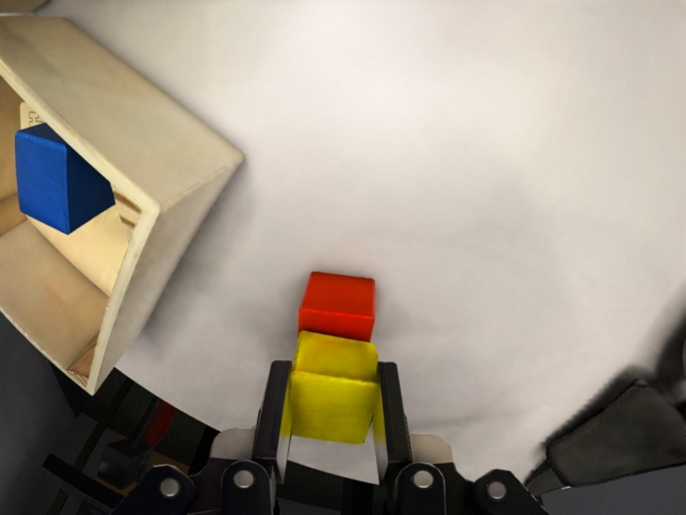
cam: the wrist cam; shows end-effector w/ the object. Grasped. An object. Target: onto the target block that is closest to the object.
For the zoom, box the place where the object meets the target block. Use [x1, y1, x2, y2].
[250, 250, 460, 460]
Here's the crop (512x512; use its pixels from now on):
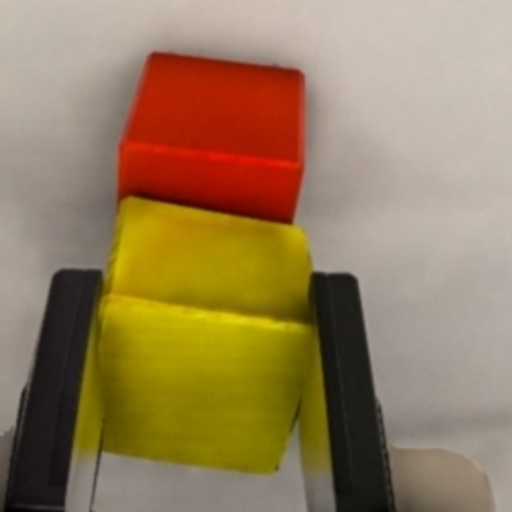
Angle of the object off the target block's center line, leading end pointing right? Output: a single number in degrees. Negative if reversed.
-4
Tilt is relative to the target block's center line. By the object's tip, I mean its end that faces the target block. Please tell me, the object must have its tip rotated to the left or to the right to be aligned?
To the right.
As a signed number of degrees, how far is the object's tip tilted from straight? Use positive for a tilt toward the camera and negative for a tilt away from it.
-14°
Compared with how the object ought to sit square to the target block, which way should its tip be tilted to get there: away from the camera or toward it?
Toward it
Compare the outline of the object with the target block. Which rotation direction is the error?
Clockwise
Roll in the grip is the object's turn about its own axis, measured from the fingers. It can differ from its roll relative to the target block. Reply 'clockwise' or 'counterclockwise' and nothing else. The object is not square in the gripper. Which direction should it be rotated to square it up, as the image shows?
counterclockwise
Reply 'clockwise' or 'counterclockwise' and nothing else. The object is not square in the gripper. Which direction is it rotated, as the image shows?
clockwise
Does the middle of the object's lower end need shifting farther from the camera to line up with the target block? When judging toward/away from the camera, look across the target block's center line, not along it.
no
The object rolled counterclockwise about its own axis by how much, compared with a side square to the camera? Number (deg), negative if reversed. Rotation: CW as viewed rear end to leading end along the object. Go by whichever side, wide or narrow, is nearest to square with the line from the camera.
-11
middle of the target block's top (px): (203, 223)
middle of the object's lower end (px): (198, 285)
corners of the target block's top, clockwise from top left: (116, 141), (306, 166), (280, 292), (114, 270)
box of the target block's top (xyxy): [114, 141, 306, 292]
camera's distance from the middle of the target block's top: 13.4 cm
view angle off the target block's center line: 44°
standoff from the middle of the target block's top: 5.6 mm
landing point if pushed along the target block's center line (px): (201, 261)
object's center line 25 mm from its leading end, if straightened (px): (179, 408)
